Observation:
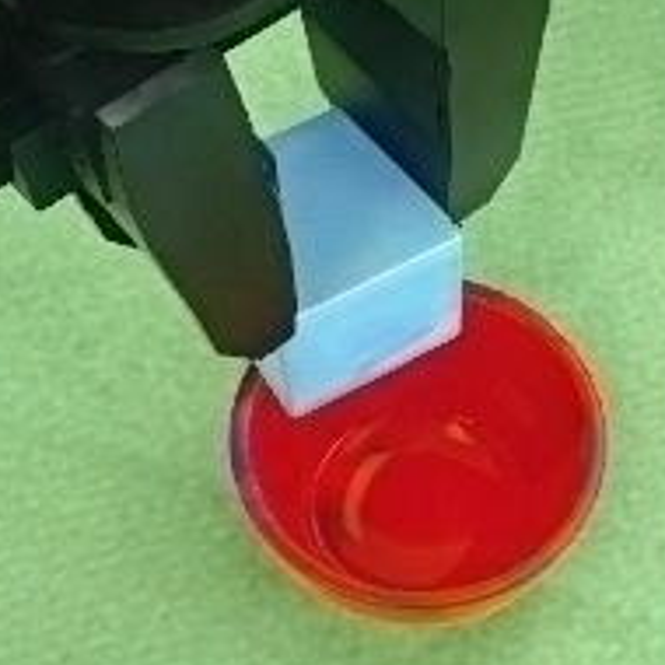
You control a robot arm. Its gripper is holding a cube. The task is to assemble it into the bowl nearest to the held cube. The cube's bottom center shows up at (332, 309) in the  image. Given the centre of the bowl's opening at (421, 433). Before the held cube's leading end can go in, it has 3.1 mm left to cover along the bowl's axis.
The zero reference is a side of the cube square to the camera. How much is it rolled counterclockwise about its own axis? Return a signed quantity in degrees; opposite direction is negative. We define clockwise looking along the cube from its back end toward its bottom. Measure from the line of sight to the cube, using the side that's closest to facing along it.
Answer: 24

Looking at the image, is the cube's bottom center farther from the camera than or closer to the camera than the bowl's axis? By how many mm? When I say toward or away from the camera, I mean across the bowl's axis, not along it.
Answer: 16.2 mm farther

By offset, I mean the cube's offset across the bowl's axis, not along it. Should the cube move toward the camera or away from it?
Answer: toward

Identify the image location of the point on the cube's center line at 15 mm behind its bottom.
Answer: (324, 245)

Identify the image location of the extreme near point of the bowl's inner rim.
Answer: (428, 590)

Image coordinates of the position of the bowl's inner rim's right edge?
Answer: (589, 429)

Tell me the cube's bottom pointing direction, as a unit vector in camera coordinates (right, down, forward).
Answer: [-0.14, 0.42, 0.90]

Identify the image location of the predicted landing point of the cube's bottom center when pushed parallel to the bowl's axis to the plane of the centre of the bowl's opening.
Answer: (332, 322)

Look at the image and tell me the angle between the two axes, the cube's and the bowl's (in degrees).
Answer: 1
